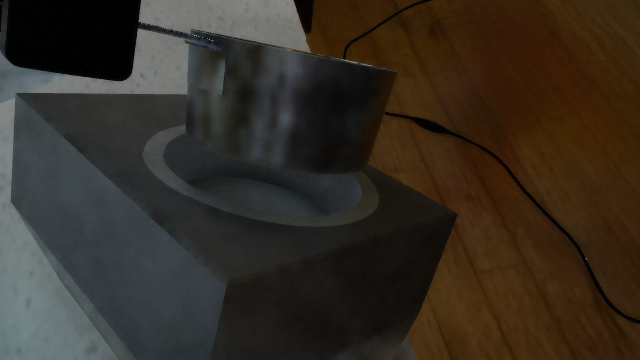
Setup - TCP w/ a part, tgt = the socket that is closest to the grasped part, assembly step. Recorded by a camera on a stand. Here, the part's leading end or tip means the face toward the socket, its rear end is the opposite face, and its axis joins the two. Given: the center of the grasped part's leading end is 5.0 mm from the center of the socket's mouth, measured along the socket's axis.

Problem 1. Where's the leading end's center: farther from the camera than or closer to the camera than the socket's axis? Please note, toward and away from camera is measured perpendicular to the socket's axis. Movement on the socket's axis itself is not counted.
farther

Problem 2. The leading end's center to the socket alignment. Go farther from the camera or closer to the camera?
closer
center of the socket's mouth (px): (265, 167)
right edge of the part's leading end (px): (366, 166)
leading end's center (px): (277, 149)

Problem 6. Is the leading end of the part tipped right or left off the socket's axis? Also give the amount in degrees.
2.9 degrees right

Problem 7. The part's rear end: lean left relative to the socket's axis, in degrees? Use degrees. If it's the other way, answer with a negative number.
2.9
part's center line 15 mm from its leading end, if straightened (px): (289, 98)
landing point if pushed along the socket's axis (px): (273, 165)

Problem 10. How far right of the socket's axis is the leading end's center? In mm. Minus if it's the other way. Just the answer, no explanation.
2.2

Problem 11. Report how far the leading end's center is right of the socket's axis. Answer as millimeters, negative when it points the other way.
2.2
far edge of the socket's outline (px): (273, 136)
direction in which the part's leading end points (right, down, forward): [-0.20, 0.95, 0.23]

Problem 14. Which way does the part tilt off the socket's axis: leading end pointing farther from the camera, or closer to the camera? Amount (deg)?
8.4 degrees closer
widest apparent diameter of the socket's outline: 202 px
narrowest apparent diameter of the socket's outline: 74 px
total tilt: 8.9 degrees
